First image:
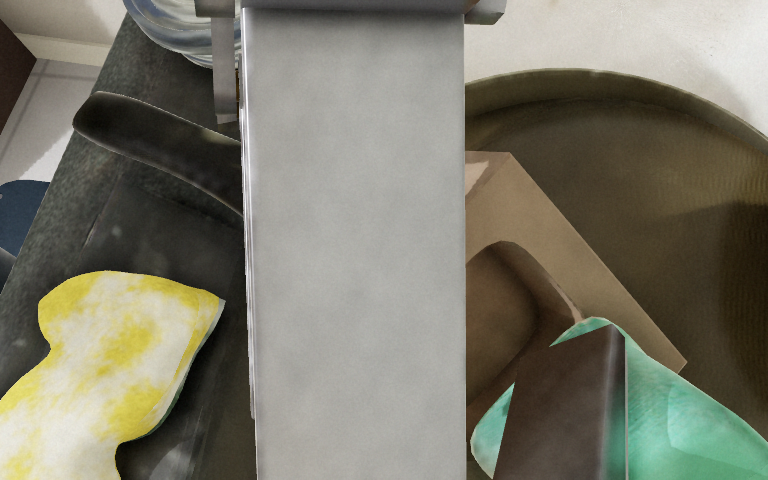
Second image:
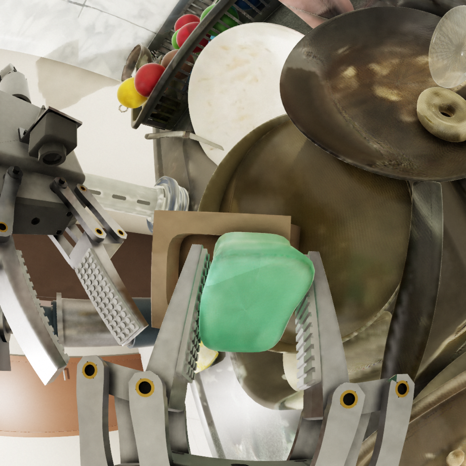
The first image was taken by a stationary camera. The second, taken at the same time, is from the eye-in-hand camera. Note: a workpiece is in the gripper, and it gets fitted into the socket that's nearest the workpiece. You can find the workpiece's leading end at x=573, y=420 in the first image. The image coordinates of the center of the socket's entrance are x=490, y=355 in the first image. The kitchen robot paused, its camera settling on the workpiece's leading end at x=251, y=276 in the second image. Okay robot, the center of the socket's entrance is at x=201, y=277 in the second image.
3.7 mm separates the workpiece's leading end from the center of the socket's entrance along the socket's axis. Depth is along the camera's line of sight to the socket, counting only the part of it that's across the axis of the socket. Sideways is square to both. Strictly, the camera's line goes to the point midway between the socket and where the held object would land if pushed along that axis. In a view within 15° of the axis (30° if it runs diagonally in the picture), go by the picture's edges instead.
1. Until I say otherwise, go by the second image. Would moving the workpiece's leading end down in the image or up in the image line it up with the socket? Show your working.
Leading end at x=251, y=276, socket at x=201, y=277
Gap along the axis ≈ 3.7 mm
Pushed straight in, it lands at x=251, y=275
Its miss has a component of 2.2 px up in the image
Scale that way ≈ 1.8 px/mm
Offset = 2.2 / 1.8 = 1.2 mm
Final answer: Down

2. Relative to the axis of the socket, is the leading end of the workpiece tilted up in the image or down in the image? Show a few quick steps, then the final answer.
Leading end at x=251, y=276
30 mm back along its center line: x=251, y=297
If it were straight, that would be at x=250, y=288
The difference has a component of 8.2 px down in the image
At about 2.41 px/mm, that's 8.2 / 2.41 = 3.4 mm
Its back end leans asin(3.4 / 30) = 7° that way, so its leading end points up in the image
Final answer: Up

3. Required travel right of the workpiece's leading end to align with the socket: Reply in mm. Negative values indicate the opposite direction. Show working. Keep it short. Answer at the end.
Leading end at x=251, y=276, socket at x=201, y=277
Gap along the axis ≈ 3.7 mm
Pushed straight in, it lands at x=251, y=275
Its miss has a component of 50.1 px right
Scale that way ≈ 1.82 px/mm
Offset = 50.1 / 1.82 = 27.5 mm
Final answer: -27.5
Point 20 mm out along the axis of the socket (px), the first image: x=535, y=382
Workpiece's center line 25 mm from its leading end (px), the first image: x=635, y=475
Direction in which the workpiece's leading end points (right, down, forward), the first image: [-0.27, -0.23, 0.94]
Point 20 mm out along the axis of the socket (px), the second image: x=192, y=283
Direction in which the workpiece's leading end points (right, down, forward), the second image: [0.07, -0.09, 0.99]
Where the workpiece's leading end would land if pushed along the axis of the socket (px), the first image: x=564, y=415
